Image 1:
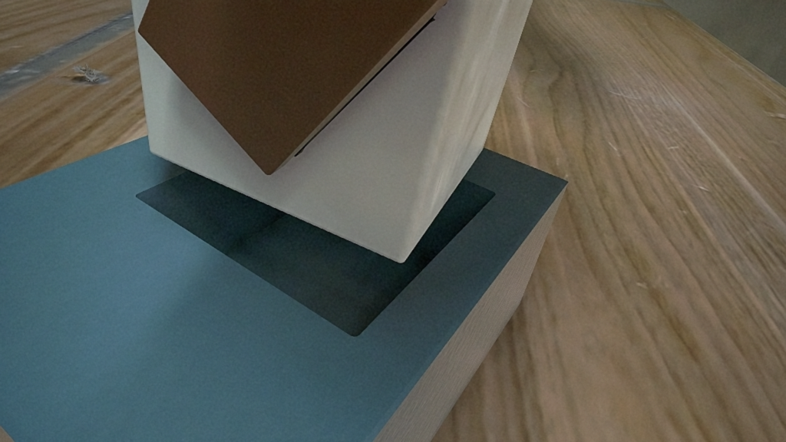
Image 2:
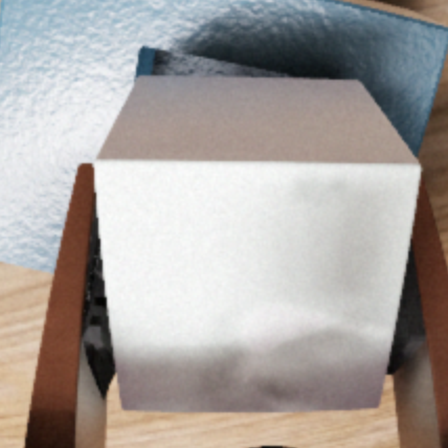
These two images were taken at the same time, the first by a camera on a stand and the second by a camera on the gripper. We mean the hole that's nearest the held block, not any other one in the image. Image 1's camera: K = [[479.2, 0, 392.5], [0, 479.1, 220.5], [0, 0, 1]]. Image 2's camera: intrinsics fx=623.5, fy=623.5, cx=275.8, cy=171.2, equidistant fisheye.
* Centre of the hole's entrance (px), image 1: [329, 194]
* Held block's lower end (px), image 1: [337, 152]
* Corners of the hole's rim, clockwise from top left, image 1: [133, 195], [314, 113], [497, 193], [355, 338]
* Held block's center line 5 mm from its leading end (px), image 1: [340, 132]
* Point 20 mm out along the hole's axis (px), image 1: [332, 111]
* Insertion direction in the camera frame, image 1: [-0.11, 0.79, 0.61]
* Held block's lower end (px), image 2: [246, 182]
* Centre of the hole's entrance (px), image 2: [228, 174]
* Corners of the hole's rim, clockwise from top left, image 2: [139, 45], [359, 90], [307, 287], [111, 251]
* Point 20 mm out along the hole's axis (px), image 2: [223, 205]
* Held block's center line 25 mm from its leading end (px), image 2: [249, 232]
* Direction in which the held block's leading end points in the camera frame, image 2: [-0.07, -0.40, 0.91]
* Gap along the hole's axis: 8.0 mm
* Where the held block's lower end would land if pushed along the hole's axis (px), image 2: [247, 171]
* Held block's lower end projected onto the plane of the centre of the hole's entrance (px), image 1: [336, 182]
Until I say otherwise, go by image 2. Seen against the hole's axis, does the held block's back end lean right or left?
Right
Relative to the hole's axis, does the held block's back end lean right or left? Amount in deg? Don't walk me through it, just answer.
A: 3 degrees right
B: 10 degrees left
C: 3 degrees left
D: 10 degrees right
A
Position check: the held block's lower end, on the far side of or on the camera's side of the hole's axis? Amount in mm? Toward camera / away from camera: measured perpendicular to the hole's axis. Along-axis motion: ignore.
1.4 mm to the camera's side
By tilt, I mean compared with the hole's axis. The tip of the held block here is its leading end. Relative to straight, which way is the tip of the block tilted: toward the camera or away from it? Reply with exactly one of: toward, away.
toward
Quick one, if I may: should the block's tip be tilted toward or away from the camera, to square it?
Away
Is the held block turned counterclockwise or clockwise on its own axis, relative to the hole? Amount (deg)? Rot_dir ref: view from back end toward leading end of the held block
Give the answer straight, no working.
10 degrees counterclockwise
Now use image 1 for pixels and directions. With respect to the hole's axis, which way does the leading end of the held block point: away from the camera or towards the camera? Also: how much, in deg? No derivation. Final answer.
1 degree towards
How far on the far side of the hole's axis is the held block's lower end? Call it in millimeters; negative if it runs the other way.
4.8
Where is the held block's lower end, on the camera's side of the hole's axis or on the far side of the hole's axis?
Far side
